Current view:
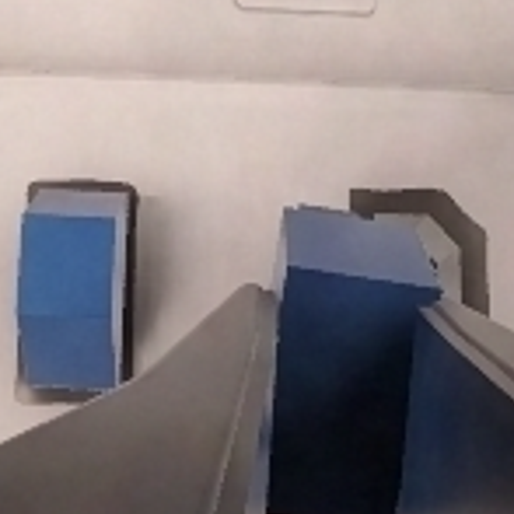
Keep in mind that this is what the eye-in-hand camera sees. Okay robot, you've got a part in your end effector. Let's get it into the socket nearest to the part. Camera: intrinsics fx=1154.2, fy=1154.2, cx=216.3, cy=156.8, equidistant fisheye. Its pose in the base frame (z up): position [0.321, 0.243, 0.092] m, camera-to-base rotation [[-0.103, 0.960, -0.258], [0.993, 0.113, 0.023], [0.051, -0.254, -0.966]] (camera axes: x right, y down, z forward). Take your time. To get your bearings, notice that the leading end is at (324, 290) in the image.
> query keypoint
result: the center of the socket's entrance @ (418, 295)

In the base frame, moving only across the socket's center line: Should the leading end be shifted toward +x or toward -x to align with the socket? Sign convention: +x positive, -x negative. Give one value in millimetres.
-3

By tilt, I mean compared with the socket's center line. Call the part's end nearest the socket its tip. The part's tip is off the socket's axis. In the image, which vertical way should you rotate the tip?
Down

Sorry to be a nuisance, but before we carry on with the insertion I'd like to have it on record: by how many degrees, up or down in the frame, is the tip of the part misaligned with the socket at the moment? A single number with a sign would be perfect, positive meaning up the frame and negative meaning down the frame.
+28°

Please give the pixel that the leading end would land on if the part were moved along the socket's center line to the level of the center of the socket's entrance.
(307, 307)

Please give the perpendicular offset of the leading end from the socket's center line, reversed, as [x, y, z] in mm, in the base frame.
[-2.6, 12.2, 0.0]

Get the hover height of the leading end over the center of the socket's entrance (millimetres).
13

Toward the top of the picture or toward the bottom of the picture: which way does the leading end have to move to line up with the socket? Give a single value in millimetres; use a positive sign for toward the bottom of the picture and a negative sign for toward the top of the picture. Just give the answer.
-1

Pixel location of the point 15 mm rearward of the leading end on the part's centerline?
(332, 349)

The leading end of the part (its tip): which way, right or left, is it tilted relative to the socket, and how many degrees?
Right, 5°

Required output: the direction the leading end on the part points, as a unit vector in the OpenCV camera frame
[0.04, -0.22, 0.97]

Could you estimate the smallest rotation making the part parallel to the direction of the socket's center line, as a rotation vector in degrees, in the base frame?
[-2, -28, 0]

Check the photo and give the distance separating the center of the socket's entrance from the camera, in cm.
12.8 cm

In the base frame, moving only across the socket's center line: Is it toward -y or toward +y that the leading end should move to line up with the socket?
+y

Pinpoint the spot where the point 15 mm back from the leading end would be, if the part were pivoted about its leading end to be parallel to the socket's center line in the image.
(349, 265)
